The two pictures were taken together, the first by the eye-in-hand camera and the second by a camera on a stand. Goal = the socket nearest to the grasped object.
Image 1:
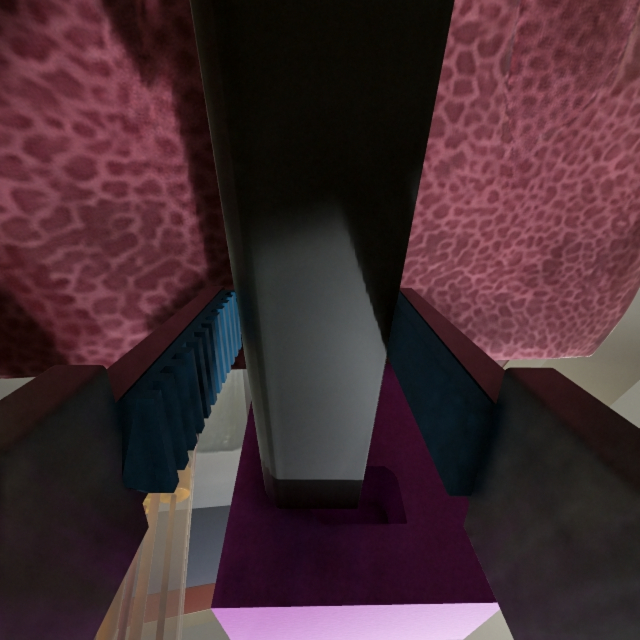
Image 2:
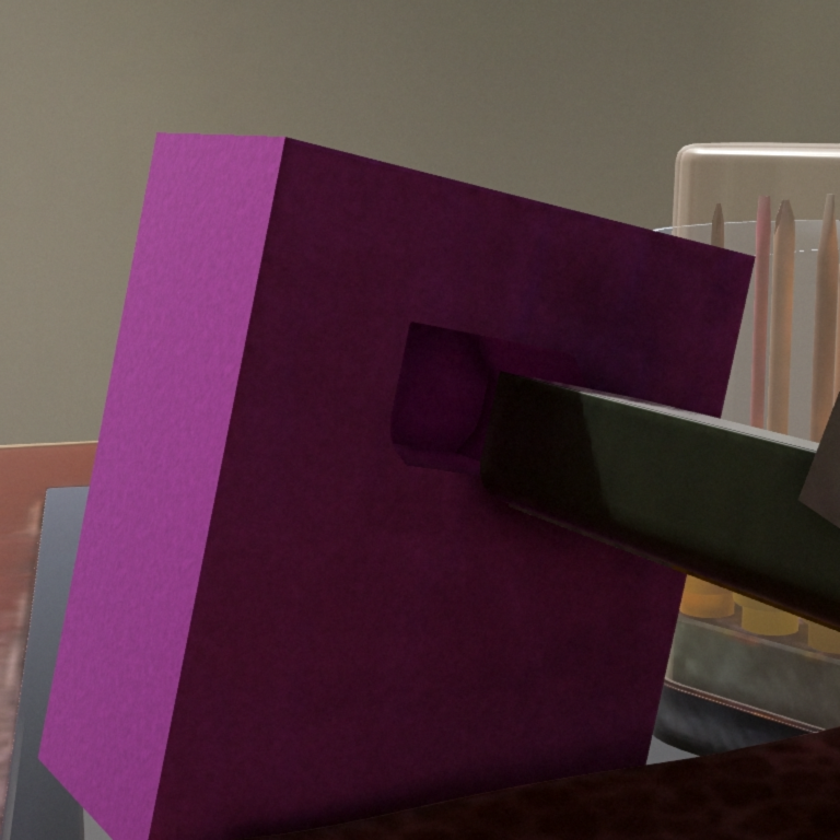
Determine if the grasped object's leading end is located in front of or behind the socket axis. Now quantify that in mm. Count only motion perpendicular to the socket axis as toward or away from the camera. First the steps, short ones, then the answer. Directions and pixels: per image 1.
Image 1: leading end at (311, 482), socket at (353, 493)
Image 2: leading end at (573, 449), socket at (494, 408)
Let g be the gap along the axis, d the offset away from image 1's camera, and s the offset to the right in image 1
s ≈ -19.3 mm
In image 1 it looks 0.0 mm out along the axis: 0.45 g + 0.89 d + 0.12 s = 0.0
In image 2 it looks 16.0 mm out along the axis: 0.56 g - 0.03 d - 0.83 s = 16.0
Solving: g = 0.1 mm, d = 2.6 mm
Final answer: 2.6 mm behind

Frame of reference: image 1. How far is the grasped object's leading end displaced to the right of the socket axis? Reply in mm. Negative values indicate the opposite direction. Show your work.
Leading end at (311, 482), socket at (353, 493)
Gap along the axis ≈ 0.2 mm
Pushed straight in, it lands at (311, 482)
Its miss has a component of 43.6 px to the left
Scale that way ≈ 2.26 px/mm
Offset = 43.6 / 2.26 = 19.3 mm
Final answer: -19.3

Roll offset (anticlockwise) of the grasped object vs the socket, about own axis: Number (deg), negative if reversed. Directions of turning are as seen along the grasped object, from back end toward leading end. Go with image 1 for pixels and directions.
-1

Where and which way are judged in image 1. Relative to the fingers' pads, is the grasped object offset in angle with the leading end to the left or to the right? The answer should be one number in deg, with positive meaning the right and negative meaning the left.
0

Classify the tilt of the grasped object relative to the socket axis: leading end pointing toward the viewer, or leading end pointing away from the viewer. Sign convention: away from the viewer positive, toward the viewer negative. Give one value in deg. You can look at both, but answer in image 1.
0

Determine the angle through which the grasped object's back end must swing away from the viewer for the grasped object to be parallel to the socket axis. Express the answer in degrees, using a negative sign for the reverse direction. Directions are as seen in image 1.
0

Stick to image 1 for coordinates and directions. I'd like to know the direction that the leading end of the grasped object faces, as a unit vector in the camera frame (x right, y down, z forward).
[-0.02, 0.81, 0.58]

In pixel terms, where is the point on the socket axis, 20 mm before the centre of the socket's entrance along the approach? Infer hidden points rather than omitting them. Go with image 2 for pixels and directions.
(559, 426)

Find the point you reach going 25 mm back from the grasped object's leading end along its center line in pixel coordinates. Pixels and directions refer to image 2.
(657, 475)

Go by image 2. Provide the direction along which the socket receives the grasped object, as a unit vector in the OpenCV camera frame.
[-0.50, -0.16, 0.85]

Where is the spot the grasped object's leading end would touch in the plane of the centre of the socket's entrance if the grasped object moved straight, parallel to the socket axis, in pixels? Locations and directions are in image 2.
(572, 449)
